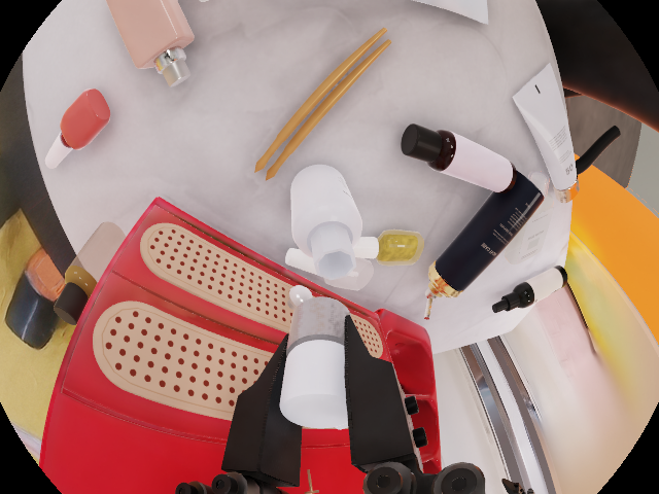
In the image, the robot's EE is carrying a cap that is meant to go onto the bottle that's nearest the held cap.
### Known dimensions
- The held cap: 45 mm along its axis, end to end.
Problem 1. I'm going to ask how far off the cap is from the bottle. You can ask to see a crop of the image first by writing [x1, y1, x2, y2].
[160, 200, 450, 490]
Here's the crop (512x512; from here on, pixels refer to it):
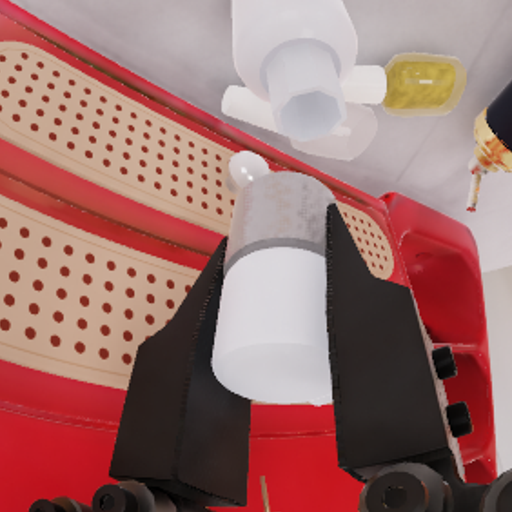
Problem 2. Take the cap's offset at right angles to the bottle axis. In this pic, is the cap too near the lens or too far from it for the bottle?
Too far
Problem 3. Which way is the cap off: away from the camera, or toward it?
away
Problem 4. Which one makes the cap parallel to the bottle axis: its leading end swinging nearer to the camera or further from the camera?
nearer
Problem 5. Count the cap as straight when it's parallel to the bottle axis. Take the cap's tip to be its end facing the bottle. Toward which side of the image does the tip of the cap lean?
Right
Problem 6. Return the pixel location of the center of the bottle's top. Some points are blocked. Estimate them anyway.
(310, 115)
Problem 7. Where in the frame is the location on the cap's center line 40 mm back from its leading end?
(283, 355)
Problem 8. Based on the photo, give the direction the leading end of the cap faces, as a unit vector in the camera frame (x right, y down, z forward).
[-0.01, -0.41, 0.91]
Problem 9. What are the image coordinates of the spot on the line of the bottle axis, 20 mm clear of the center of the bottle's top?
(324, 175)
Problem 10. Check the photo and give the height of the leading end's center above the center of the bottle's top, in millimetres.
22.4 mm
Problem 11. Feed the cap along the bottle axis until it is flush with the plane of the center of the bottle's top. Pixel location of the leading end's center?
(276, 143)
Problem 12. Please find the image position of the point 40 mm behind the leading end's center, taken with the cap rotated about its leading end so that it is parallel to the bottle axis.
(311, 374)
